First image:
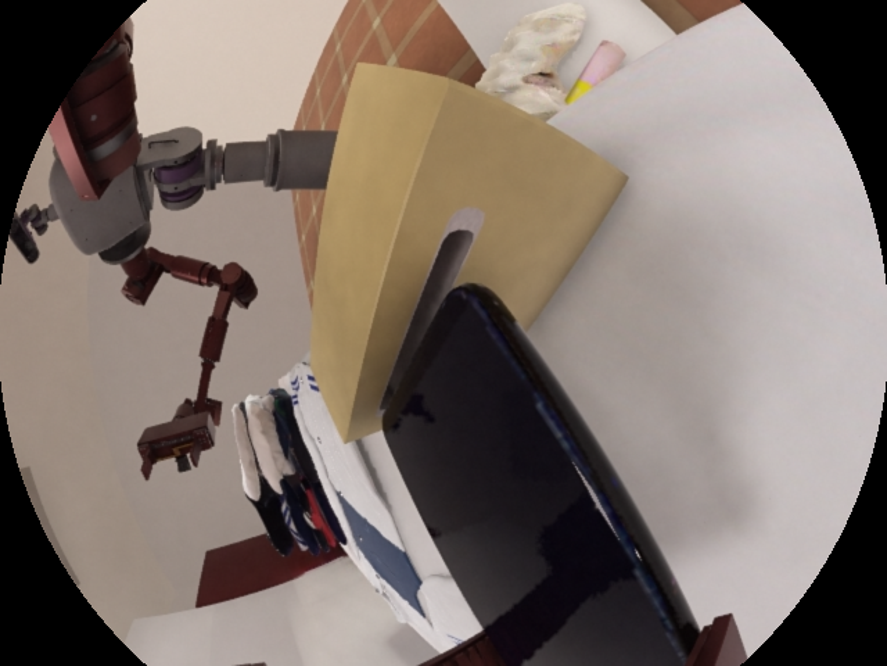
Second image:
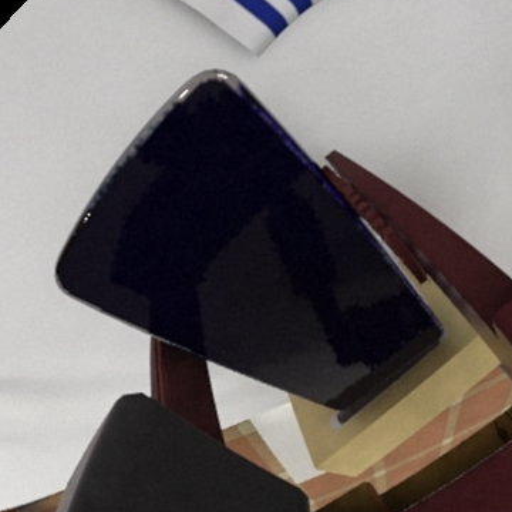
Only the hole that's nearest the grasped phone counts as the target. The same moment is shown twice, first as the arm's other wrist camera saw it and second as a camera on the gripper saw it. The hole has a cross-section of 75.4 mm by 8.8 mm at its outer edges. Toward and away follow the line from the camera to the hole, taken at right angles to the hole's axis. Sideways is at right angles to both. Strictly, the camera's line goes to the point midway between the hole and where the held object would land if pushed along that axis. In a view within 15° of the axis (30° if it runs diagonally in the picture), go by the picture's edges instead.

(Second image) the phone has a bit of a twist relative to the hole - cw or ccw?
cw

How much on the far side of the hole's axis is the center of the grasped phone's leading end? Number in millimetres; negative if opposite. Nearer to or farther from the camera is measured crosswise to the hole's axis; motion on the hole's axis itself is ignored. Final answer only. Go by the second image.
-1.8

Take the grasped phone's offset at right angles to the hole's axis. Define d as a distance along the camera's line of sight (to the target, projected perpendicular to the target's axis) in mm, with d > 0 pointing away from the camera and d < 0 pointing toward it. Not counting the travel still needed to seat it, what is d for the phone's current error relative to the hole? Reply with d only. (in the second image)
-1.8

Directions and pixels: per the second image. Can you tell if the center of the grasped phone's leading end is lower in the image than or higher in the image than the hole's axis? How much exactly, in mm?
5.8 mm higher

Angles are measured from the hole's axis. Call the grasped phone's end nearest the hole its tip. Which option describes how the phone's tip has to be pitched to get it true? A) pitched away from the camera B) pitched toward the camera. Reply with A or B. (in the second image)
B
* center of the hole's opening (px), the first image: [414, 344]
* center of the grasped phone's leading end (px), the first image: [414, 364]
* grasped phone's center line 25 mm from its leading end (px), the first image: [452, 439]
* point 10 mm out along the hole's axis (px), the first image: [432, 371]
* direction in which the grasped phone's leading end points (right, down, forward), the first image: [-0.44, -0.76, 0.49]
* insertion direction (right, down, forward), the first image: [-0.53, -0.71, 0.45]
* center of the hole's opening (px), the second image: [386, 380]
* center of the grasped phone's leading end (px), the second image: [391, 371]
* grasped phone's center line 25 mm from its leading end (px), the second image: [369, 356]
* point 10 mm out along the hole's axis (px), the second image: [376, 374]
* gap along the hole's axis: 2.9 mm
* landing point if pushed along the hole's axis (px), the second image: [394, 373]
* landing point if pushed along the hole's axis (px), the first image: [409, 357]

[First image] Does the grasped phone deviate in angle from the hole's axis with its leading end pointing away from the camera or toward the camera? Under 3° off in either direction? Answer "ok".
ok

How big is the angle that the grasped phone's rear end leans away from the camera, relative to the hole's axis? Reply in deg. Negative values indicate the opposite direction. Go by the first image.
-2
